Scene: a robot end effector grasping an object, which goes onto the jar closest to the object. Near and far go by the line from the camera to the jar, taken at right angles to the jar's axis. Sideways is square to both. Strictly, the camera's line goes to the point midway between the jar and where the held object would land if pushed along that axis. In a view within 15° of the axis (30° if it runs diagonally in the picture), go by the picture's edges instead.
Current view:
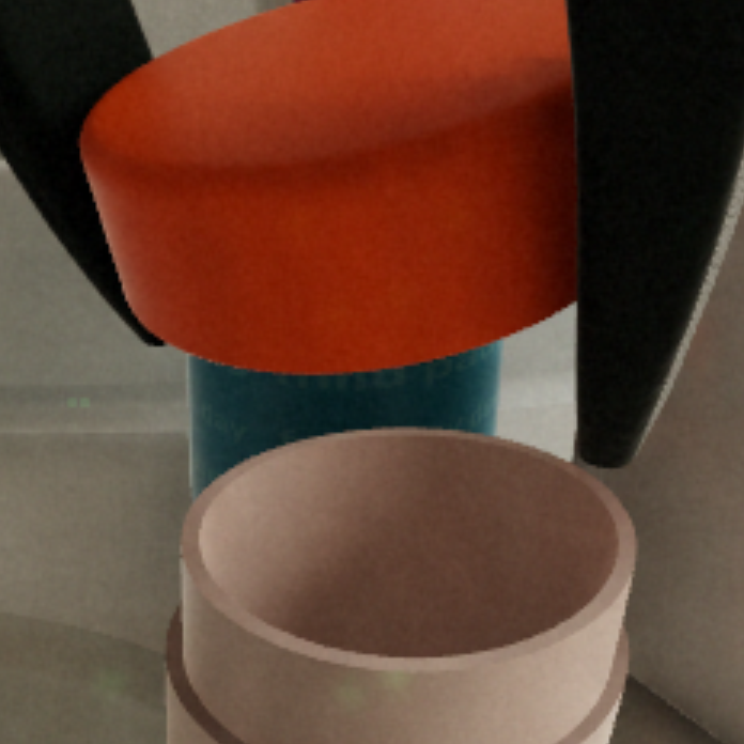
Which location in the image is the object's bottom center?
[385, 214]
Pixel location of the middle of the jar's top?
[410, 526]
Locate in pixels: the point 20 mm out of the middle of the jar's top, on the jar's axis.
[421, 359]
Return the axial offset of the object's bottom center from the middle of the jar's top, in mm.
34.6 mm
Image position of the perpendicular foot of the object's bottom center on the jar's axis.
[425, 220]
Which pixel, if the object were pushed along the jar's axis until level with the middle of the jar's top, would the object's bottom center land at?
[375, 514]
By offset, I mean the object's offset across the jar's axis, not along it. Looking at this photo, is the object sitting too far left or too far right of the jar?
It's sitting too far left.
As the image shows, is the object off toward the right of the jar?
No
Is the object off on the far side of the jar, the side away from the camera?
Yes
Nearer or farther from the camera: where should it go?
nearer
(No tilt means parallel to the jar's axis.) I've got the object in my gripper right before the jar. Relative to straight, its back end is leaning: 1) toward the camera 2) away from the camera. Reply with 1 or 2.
1
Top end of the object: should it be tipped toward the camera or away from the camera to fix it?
away
